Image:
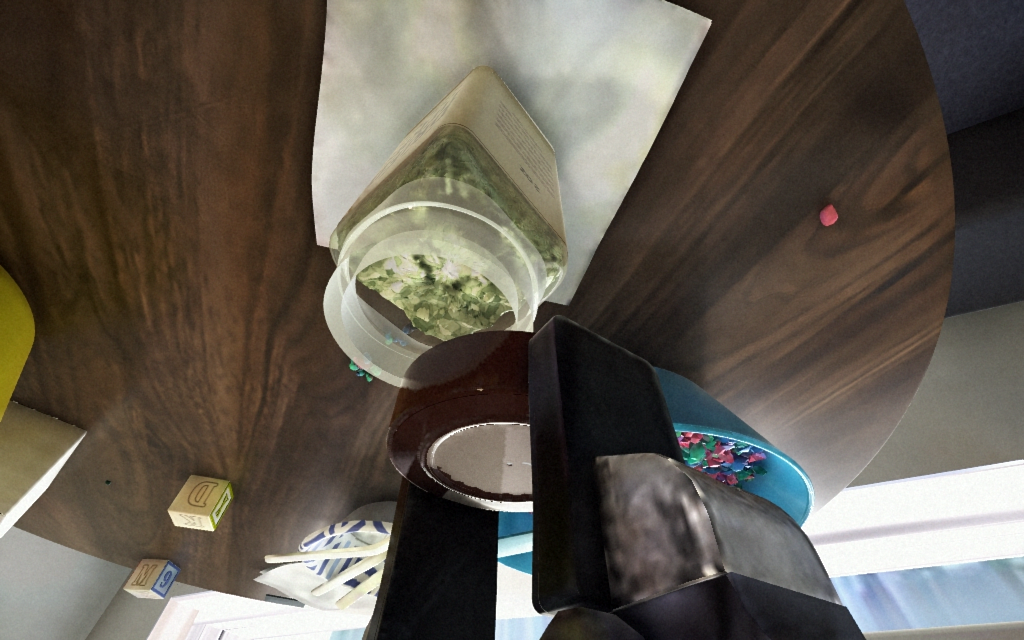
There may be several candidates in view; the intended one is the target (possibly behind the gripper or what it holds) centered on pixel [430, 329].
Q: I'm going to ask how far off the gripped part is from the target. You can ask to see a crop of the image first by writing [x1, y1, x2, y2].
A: [230, 20, 850, 640]
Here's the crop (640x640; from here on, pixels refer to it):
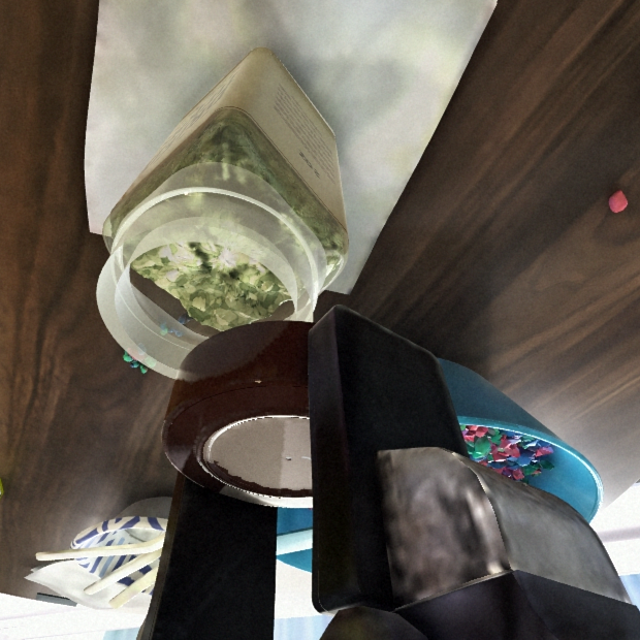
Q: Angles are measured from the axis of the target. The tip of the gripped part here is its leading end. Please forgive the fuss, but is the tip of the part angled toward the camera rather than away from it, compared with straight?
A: Yes
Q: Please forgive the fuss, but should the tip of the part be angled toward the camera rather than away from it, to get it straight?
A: No
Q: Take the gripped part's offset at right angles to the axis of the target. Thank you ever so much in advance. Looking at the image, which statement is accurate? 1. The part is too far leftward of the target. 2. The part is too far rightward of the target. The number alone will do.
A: 2
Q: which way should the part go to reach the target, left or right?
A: left
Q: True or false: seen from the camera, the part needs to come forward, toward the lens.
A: True
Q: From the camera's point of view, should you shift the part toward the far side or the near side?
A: The near side
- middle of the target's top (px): (206, 319)
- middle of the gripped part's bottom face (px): (291, 399)
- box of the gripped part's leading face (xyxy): [175, 318, 407, 455]
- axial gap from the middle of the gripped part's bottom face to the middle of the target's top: 0.4 cm
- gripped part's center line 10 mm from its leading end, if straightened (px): (289, 444)
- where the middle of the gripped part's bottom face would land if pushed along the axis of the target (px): (291, 385)
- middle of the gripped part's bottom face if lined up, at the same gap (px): (202, 332)
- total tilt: 3°
